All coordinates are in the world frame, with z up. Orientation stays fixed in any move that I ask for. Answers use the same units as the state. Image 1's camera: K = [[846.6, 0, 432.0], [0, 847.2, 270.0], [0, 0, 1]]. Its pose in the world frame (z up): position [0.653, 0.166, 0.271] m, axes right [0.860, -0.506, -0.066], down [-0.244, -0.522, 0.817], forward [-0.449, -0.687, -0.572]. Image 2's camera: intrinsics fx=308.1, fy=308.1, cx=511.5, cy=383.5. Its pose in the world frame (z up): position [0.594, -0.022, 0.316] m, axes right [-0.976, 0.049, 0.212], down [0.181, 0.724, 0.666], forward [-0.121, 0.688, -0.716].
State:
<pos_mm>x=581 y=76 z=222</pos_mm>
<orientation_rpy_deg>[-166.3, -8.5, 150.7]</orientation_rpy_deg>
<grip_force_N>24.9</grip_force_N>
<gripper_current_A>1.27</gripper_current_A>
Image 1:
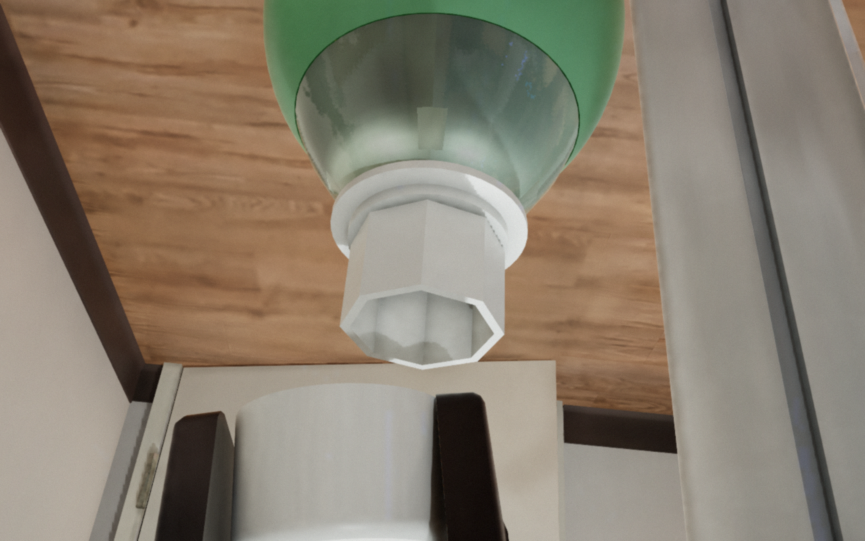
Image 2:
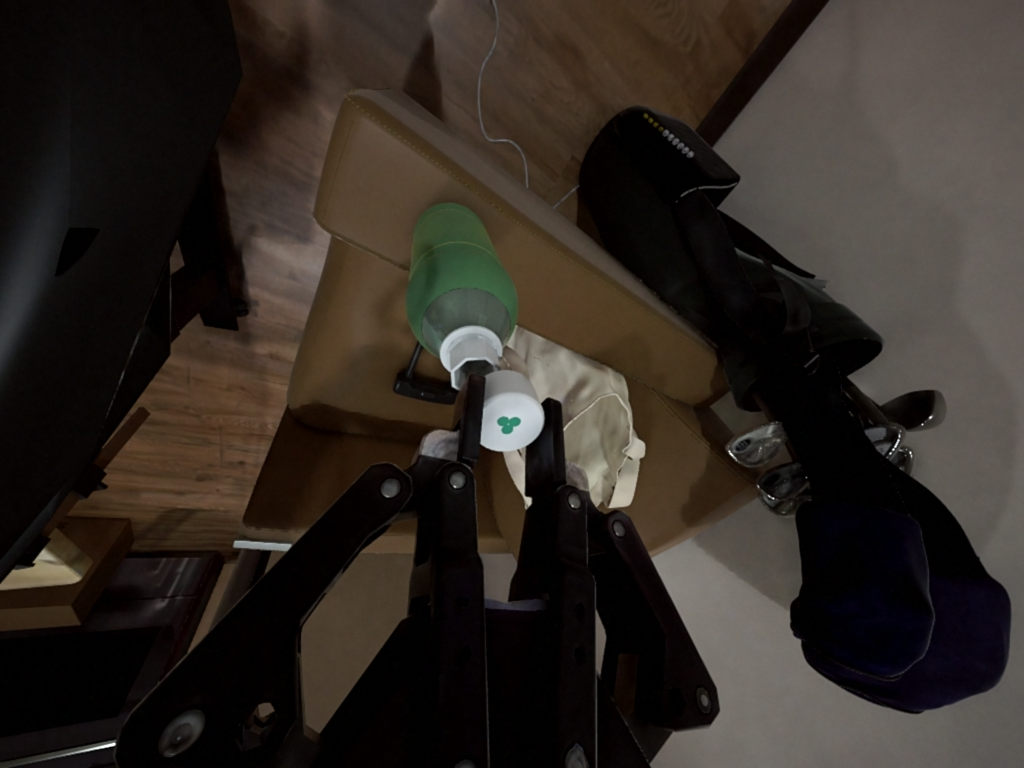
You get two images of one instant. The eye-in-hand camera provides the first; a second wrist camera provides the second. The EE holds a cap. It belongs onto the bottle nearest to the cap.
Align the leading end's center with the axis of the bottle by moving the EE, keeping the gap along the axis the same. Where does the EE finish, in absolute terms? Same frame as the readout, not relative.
x=591 y=72 z=222
